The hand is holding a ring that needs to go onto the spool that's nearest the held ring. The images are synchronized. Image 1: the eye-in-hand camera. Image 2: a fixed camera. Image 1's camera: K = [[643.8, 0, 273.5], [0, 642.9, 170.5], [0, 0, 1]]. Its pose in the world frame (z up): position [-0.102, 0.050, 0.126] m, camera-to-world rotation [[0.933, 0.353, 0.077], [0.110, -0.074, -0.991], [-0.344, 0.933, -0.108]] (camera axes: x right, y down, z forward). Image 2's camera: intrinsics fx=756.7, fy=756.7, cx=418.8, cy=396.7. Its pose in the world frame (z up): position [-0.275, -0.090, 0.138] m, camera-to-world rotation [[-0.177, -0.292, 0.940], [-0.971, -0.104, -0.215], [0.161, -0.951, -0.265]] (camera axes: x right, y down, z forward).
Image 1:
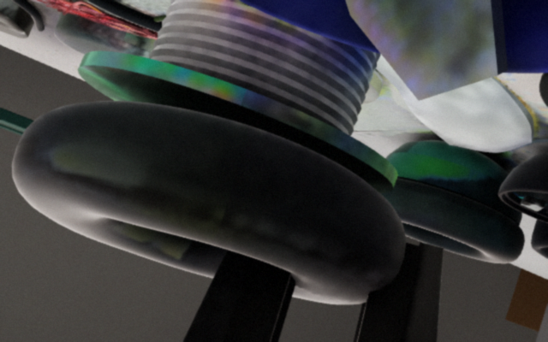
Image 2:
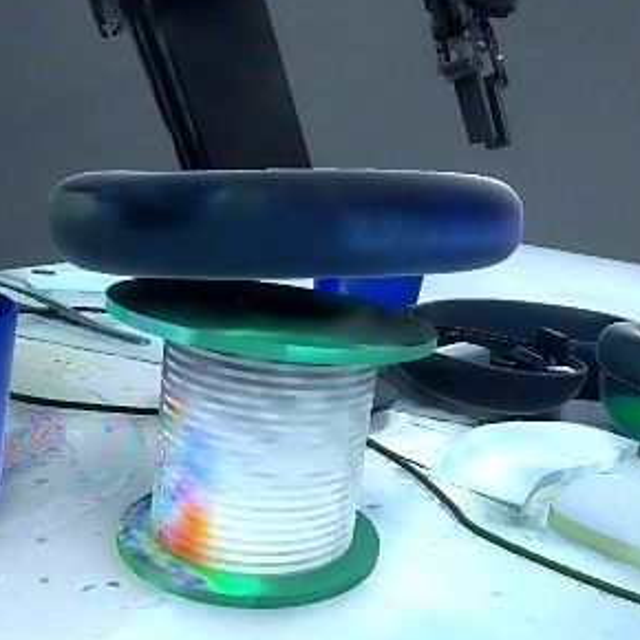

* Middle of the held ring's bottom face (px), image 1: (221,176)
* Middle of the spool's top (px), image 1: (236,136)
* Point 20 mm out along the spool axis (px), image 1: (205,219)
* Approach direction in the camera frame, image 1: [0.34, -0.93, 0.11]
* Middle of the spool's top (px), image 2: (279,307)
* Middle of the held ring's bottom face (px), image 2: (297,268)
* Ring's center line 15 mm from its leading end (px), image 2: (294,199)
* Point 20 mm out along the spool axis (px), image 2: (289,219)
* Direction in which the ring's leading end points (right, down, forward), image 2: [0.00, 0.97, 0.23]
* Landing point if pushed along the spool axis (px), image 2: (292,309)
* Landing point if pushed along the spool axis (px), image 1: (236,137)

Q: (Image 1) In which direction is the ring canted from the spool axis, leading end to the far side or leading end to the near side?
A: Far side

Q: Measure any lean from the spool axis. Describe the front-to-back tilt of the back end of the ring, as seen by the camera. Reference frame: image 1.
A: Leaning toward the camera

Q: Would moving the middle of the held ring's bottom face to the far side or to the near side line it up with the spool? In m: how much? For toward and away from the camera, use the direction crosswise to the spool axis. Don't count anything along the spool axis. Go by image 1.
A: Near side, 0.0029 m

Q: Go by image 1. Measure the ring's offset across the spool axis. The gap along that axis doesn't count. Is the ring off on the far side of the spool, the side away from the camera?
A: Yes

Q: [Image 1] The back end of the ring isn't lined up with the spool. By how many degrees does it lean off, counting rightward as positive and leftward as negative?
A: +4°

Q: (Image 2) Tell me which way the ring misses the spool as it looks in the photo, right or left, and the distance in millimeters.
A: Right, 2.9 millimeters
